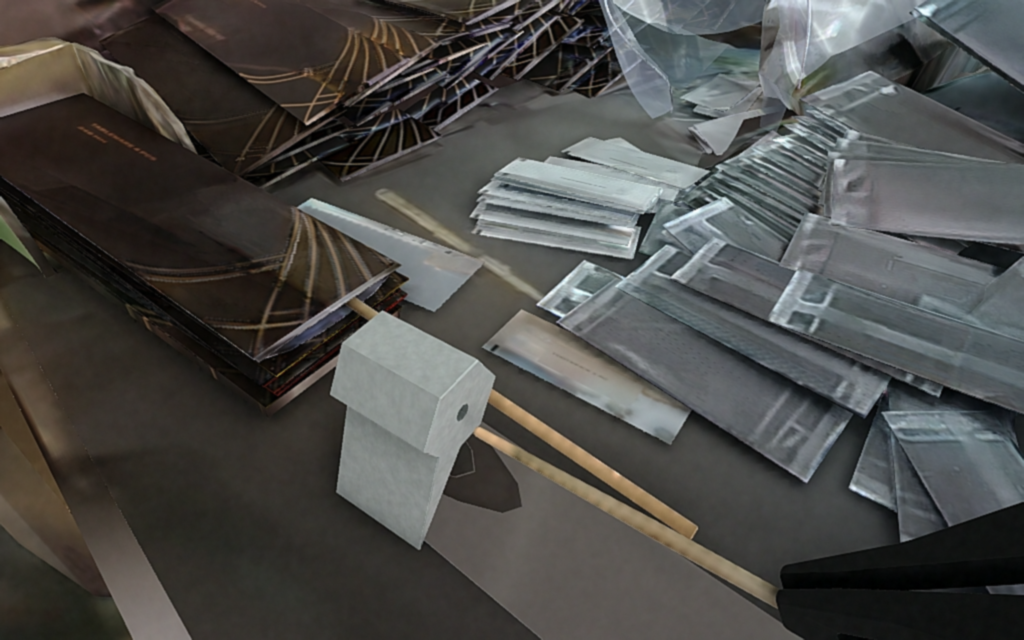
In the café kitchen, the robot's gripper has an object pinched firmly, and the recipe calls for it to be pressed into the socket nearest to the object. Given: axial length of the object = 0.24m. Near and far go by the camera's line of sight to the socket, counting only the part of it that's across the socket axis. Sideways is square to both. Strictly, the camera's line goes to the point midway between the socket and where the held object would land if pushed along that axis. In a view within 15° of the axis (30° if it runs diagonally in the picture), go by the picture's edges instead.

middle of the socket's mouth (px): (462, 412)
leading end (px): (475, 430)
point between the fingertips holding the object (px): (781, 595)
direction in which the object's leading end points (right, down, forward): [-0.87, -0.45, 0.18]
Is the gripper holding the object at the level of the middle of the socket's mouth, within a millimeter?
no
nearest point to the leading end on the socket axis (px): (479, 422)
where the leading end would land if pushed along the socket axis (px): (457, 420)
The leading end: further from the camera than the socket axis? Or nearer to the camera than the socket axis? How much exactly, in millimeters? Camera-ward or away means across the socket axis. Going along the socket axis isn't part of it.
0.4 mm nearer
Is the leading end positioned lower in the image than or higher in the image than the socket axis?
lower
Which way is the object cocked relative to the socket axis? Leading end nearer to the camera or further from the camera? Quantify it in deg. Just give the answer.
13° nearer
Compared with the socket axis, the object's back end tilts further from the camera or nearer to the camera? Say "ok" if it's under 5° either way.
further
